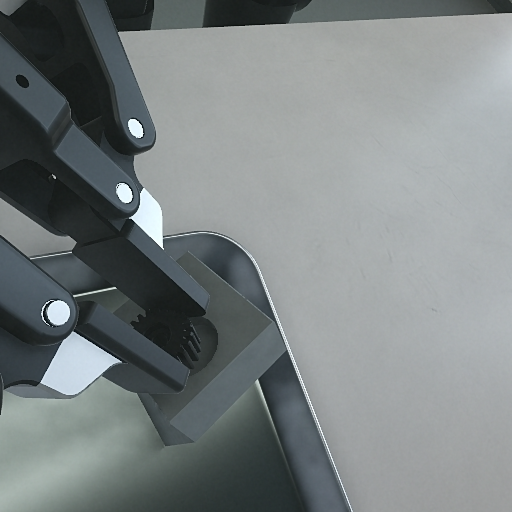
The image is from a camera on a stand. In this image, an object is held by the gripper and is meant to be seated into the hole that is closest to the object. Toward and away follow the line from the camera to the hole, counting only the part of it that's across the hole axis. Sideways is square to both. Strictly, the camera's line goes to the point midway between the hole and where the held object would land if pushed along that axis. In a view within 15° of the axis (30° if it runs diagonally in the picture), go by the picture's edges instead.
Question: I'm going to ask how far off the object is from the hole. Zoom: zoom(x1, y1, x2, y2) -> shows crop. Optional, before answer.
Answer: zoom(90, 270, 280, 460)
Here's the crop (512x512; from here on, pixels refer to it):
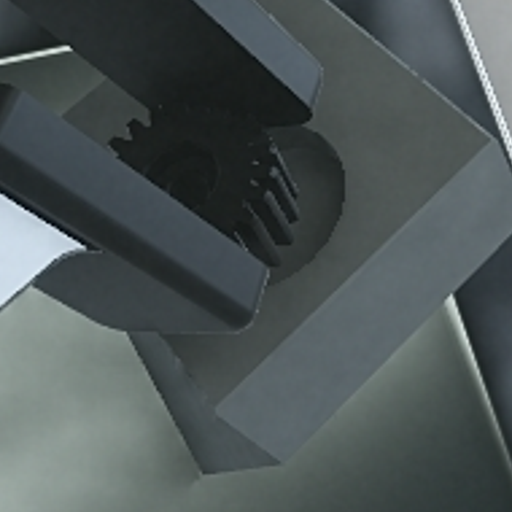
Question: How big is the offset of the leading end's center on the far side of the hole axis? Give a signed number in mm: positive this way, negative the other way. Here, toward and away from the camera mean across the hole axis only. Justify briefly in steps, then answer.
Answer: Leading end at (210, 224), hole at (258, 203)
Gap along the axis ≈ 8.7 mm
Pushed straight in, it lands at (239, 254)
Its miss has a component of 25.2 px toward the camera
Scale that way ≈ 6.39 px/mm
Offset = 25.2 / 6.39 = 3.9 mm
So: -3.9
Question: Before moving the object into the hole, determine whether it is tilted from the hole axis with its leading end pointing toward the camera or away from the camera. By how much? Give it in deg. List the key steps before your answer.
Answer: If it were straight, the object would be seen about 37° from end-on
It's seen about 31° from end-on
Its back end leans 37 - 31 = 6° toward the camera, so its leading end points away from the camera
So: Away, 6°
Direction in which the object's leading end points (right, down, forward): [0.12, 0.62, 0.77]
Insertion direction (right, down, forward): [0.25, 0.62, 0.74]
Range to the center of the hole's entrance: 14.3 cm
